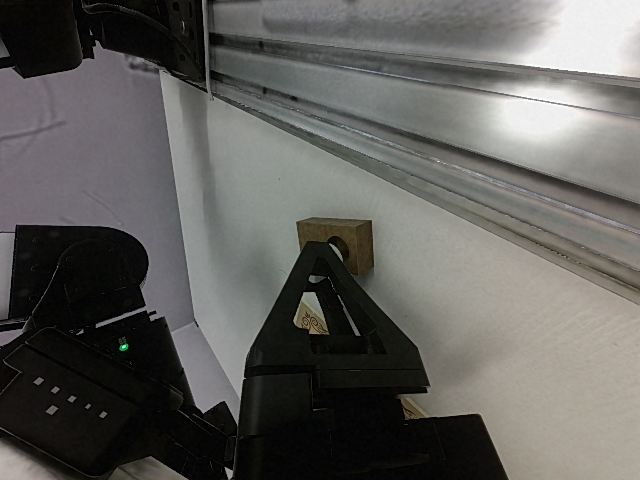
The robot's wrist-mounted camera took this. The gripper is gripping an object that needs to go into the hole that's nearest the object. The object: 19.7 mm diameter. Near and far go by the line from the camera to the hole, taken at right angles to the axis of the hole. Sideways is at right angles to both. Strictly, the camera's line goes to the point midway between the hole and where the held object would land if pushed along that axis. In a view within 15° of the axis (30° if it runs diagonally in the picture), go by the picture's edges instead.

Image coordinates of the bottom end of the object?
[332, 256]
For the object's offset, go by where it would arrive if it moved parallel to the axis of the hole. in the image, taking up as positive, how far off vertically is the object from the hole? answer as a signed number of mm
-3.0 mm
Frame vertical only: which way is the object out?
Toward the bottom
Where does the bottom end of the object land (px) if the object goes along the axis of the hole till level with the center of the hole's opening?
[342, 251]
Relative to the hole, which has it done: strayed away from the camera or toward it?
toward
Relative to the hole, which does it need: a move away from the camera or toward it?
away
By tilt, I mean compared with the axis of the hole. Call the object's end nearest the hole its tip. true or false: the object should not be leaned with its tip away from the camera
false
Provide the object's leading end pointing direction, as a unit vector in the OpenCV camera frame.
[0.75, -0.34, 0.57]
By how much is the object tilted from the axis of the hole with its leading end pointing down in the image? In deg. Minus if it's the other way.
-1.9
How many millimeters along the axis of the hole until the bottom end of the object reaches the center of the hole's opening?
11.4 mm
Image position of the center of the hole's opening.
[337, 250]
